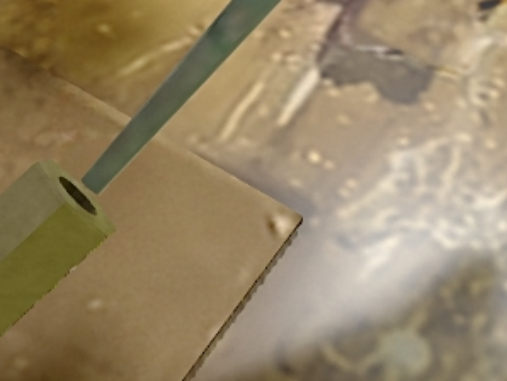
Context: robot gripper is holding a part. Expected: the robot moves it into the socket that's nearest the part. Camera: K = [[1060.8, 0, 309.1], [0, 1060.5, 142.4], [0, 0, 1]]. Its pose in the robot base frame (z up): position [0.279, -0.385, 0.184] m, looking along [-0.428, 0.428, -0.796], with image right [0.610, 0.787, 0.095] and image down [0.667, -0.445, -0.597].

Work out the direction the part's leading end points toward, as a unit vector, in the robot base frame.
[0.07, -0.83, -0.55]

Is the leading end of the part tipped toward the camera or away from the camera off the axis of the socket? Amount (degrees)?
Away, 1 degree

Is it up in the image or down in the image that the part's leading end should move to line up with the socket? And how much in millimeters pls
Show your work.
Leading end at (90, 187), socket at (78, 195)
Gap along the axis ≈ 2.5 mm
Pushed straight in, it lands at (77, 198)
Its miss has a component of 1.7 px down in the image
Scale that way ≈ 6.77 px/mm
Offset = 1.7 / 6.77 = 0.3 mm
So: Up, 0.3 mm

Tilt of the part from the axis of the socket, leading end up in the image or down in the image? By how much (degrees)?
Down, 6 degrees

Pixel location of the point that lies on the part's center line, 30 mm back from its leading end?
(224, 34)

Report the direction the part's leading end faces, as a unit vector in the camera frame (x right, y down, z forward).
[-0.66, 0.75, 0.05]
